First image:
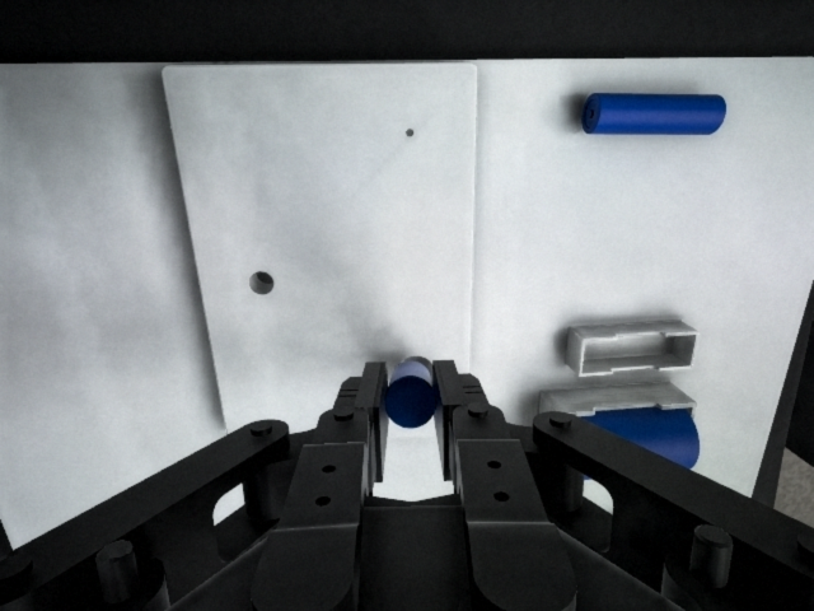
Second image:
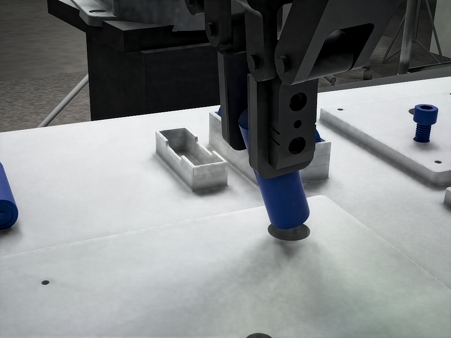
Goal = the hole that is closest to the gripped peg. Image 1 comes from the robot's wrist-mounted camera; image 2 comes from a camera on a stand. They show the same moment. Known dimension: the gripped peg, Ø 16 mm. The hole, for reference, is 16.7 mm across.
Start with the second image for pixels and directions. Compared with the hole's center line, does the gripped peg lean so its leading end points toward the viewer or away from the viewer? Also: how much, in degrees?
16.8 degrees away
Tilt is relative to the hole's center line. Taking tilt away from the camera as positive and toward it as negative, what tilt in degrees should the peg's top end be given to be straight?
+16.8°
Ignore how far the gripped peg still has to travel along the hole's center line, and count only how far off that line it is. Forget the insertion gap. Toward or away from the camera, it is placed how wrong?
Too much toward the camera
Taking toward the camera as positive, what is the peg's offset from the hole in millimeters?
3 mm
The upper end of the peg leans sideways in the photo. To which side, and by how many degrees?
Left, 14.9°
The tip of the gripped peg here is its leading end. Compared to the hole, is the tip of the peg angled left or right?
Right.
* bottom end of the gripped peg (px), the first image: (411, 380)
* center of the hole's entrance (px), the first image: (415, 374)
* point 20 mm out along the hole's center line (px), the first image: (421, 398)
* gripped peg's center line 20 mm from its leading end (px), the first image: (410, 387)
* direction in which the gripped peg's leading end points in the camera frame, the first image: [0.01, 0.03, 1.00]
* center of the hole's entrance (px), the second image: (288, 230)
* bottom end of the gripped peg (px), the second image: (289, 215)
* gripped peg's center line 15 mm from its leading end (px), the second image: (281, 187)
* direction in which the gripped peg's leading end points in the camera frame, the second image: [0.27, 0.75, 0.60]
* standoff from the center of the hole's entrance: 8 mm
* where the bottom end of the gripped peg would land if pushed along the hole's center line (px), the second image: (288, 233)
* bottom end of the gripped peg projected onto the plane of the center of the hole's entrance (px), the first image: (409, 371)
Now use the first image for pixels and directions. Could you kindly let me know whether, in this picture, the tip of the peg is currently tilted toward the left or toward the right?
The tip is tilted toward the right.
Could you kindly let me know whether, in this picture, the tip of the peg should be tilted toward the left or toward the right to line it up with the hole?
The tip should be tilted toward the left.
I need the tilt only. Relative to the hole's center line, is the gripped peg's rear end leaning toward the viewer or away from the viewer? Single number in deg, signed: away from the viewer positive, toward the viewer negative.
-22.3
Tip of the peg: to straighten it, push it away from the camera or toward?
Toward
